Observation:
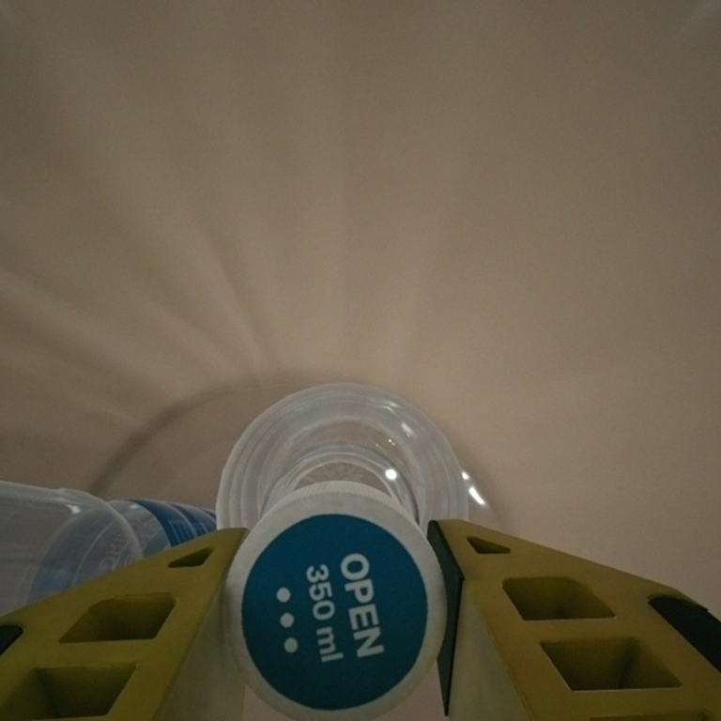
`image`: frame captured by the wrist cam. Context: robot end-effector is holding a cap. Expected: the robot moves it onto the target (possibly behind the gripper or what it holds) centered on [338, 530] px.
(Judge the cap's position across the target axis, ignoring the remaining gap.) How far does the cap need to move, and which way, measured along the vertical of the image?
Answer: 7.0 mm toward the top

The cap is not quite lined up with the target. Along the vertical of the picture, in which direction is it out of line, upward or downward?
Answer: Downward

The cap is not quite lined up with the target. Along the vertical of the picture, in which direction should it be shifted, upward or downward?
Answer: Upward

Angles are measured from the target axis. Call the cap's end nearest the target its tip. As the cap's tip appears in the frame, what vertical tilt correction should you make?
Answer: Tip tilted down

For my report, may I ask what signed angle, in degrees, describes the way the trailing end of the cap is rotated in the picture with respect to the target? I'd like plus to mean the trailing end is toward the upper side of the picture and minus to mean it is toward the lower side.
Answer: -3°
